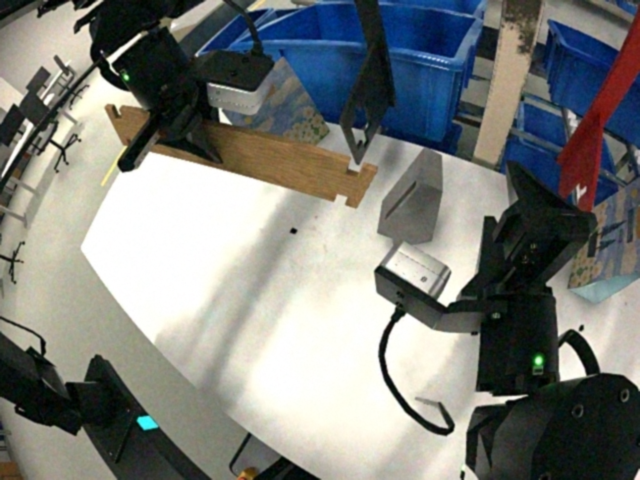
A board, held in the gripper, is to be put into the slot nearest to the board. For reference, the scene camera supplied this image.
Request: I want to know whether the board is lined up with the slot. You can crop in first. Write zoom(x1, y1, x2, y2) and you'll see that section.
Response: zoom(180, 50, 500, 370)
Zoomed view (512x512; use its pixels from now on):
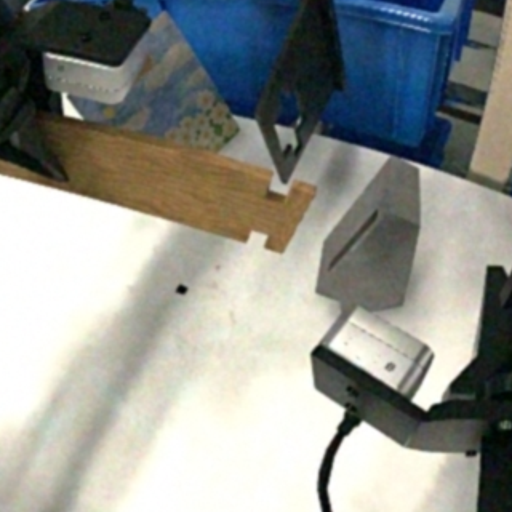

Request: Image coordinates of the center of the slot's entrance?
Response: [351, 242]

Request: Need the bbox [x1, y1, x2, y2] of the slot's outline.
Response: [328, 209, 377, 271]

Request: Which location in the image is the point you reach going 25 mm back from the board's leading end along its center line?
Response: [260, 211]

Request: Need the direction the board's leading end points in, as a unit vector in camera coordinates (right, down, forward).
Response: [0.96, 0.29, 0.04]

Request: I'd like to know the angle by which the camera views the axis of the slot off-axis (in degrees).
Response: 72.0

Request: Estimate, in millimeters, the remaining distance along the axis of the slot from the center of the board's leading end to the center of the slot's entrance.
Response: 37 mm

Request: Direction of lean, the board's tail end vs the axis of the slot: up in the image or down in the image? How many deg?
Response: 2.5° down

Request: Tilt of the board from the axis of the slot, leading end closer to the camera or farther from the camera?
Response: Closer

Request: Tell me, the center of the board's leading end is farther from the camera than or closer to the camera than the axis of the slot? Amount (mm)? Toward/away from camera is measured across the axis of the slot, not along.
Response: Can't tell exactly from this view: probably between 5 mm closer and 9 mm farther. A closer look or another angle would help.

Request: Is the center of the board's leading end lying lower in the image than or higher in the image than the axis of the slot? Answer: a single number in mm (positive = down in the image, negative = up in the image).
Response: 0

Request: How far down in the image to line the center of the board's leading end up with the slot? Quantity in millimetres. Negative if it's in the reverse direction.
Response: 0
